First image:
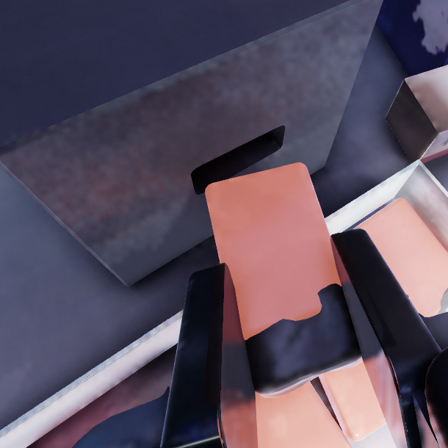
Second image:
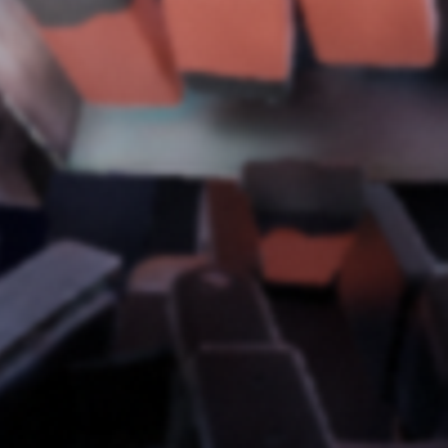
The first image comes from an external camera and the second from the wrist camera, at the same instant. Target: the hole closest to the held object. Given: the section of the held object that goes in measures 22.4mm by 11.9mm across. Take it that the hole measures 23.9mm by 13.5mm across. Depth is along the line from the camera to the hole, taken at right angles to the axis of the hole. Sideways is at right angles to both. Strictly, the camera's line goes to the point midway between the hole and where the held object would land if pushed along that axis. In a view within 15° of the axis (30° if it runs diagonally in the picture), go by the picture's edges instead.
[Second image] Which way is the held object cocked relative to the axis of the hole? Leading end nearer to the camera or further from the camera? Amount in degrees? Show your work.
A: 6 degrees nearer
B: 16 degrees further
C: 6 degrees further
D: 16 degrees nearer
Leading end at (275, 257)
30 mm back along its center line: (295, 211)
If it were straight, that would be at (238, 191)
The difference has a component of 39.6 px nearer to the camera
At about 4.91 px/mm, that's 39.6 / 4.91 = 8.1 mm
Its tail end leans asin(8.1 / 30) = 16° that way, so its leading end points further from the camera
Answer: B

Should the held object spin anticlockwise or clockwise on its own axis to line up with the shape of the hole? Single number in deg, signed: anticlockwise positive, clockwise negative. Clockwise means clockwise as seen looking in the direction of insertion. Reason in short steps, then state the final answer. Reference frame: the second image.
Across its leading end, its midline runs from (221, 255) to (328, 258)
Matched to the hole, that would run from (222, 248) to (328, 265)
So it's rolled about 7° anticlockwise
Answer: -7

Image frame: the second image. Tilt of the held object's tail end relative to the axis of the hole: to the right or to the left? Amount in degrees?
right, 13 degrees

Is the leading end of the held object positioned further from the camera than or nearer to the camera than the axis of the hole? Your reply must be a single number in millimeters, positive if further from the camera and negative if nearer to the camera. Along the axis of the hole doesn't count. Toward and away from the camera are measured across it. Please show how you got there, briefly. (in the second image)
The second image: leading end at (275, 257), hole at (282, 272)
The first image: leading end at (257, 181), hole at (240, 158)
Let g be the gap along the axis, d the offset away from the second image's camera, and s the offset to the right in the second image
s ≈ 0.2 mm
In the second image it looks 3.5 mm out along the axis: 0.43 g + 0.9 d = 3.5
In the first image it looks 6.3 mm out along the axis: 0.92 g + 0.37 d + 0.13 s = 6.3
Solving: g = 6.5 mm, d = 0.8 mm
Answer: 0.8
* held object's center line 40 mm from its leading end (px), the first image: (308, 361)
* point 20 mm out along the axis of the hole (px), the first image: (291, 227)
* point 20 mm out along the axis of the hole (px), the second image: (260, 233)
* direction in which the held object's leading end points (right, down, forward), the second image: [0.04, 0.40, 0.91]
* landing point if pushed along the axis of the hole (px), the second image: (282, 269)
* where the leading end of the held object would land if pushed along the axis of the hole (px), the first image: (241, 159)

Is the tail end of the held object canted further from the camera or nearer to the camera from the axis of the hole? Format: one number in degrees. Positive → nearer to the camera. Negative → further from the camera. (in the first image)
11

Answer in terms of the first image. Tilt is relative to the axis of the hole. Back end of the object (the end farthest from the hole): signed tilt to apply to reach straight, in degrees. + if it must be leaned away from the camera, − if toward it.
11°
